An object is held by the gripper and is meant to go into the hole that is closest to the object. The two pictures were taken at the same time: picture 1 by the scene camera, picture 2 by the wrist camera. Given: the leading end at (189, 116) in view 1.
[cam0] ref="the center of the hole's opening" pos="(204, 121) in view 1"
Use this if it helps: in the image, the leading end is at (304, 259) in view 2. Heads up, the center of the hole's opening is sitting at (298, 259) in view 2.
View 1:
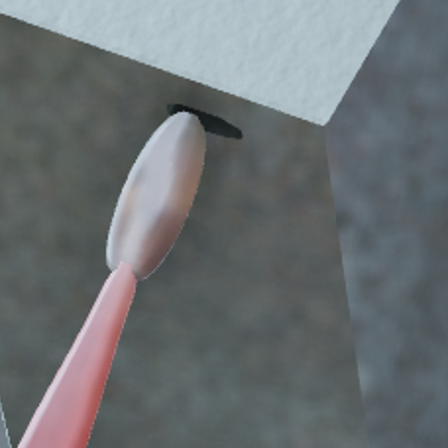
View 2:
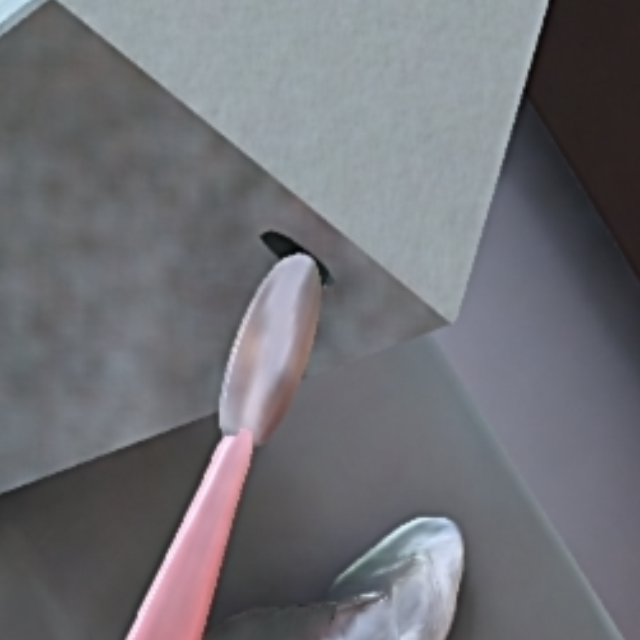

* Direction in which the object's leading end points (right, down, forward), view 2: [0.30, -0.89, 0.35]
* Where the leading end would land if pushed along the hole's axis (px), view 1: (196, 106)
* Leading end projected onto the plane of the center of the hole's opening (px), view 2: (309, 247)
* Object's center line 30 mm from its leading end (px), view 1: (69, 410)
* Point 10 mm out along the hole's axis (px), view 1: (153, 205)
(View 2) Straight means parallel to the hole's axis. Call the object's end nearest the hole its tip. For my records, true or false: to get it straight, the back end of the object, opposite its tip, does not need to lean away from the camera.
True
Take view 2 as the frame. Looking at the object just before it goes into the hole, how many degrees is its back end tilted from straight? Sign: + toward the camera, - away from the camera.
-10.5°
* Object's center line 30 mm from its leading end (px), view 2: (179, 602)
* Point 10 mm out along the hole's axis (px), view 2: (263, 356)
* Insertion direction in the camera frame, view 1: [0.45, -0.75, 0.49]
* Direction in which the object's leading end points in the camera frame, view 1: [0.35, -0.86, 0.38]
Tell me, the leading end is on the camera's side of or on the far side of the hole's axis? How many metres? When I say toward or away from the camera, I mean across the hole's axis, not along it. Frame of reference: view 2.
Camera's side, 0.0021 m
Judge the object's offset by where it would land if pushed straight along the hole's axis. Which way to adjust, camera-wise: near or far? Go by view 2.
Far.
